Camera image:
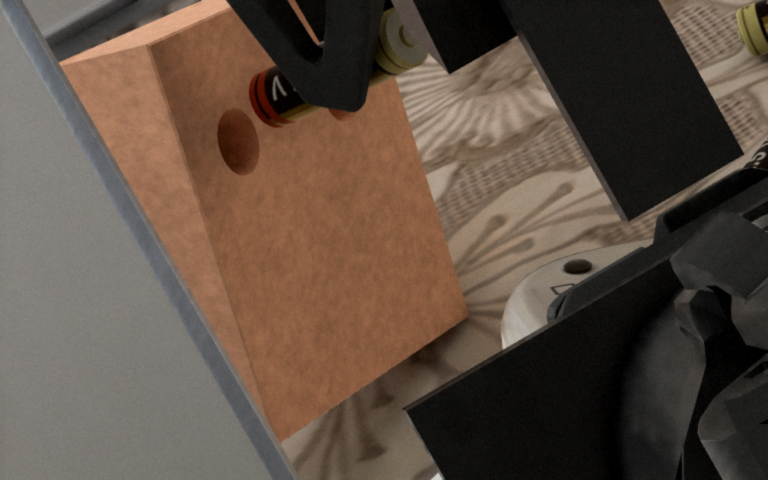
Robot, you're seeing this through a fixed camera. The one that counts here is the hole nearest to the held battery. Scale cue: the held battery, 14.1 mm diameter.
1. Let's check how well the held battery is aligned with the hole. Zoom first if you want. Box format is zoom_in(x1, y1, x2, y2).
zoom_in(130, 0, 540, 410)
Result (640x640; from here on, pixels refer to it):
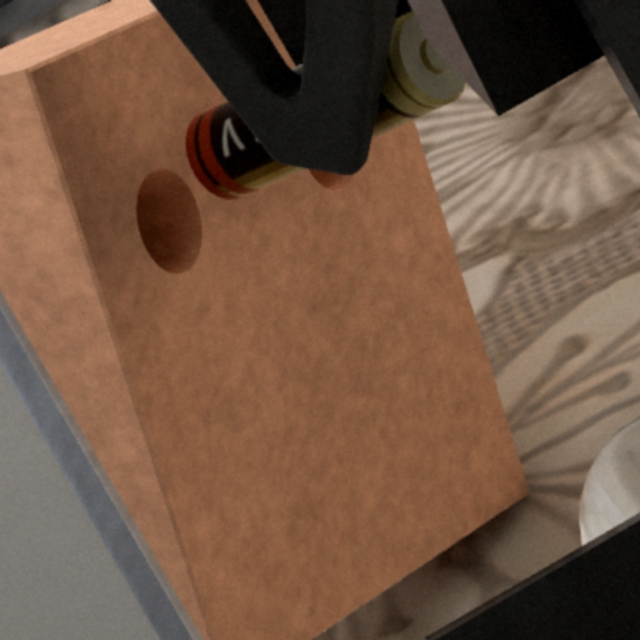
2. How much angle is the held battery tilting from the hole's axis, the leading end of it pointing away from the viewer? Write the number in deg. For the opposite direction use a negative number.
12
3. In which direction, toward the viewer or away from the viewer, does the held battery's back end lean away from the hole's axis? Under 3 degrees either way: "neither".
Toward
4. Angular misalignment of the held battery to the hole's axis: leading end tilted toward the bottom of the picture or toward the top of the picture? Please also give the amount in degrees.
Down, 8 degrees
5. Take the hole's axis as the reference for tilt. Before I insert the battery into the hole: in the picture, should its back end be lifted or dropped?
Dropped
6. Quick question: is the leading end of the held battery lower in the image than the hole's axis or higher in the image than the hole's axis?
Higher
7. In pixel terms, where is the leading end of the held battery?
(219, 156)
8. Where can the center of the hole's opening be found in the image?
(169, 221)
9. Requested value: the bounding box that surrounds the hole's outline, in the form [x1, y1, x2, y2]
[136, 168, 201, 273]
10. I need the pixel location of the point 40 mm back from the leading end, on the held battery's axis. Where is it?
(393, 74)
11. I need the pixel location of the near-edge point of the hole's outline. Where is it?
(138, 228)
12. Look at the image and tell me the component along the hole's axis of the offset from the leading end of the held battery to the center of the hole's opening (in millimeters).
11.4 mm
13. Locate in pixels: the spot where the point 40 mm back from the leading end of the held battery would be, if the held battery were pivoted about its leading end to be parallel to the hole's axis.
(439, 105)
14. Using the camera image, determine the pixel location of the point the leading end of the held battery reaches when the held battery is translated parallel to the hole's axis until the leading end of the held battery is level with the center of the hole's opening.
(158, 170)
